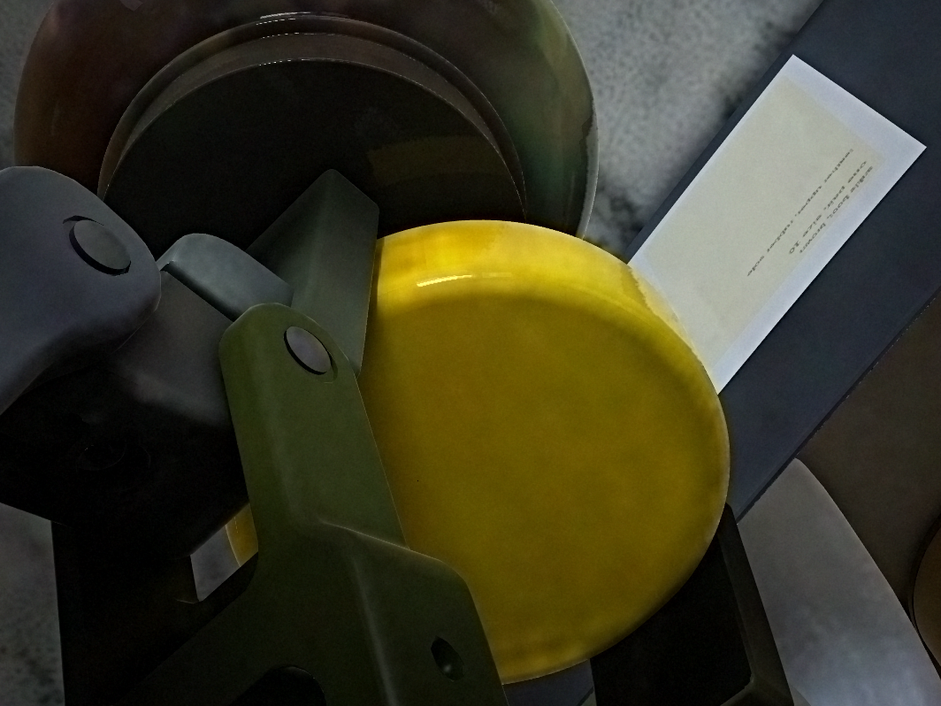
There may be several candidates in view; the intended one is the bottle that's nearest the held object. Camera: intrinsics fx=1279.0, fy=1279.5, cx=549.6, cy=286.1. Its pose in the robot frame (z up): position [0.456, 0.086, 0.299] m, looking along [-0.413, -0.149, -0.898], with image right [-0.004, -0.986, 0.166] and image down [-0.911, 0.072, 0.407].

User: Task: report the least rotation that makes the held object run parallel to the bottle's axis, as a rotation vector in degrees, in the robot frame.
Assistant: [1, 2, 0]

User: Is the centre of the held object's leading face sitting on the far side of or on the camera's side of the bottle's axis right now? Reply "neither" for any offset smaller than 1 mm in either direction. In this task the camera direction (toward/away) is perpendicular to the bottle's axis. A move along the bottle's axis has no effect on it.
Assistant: far side

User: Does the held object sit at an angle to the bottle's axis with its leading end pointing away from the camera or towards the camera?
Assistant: towards

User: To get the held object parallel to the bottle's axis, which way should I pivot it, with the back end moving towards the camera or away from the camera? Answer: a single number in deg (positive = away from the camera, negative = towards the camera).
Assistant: -2

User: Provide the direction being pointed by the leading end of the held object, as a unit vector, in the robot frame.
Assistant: [0.03, -0.02, -1.00]

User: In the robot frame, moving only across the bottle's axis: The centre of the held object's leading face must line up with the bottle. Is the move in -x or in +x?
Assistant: +x

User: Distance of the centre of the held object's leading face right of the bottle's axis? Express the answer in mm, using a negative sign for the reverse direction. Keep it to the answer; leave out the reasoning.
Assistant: 15.6

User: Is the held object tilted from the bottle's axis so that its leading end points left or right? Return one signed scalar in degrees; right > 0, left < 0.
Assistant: 1

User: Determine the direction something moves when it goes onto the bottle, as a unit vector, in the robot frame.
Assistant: [0.00, 0.00, -1.00]
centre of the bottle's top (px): (318, 262)
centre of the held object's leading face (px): (472, 432)
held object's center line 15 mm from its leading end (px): (485, 505)
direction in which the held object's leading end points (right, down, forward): [-0.14, -0.44, 0.89]
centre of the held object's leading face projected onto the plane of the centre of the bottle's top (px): (466, 402)
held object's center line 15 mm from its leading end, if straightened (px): (488, 501)
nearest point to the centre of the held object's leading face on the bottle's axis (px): (318, 288)
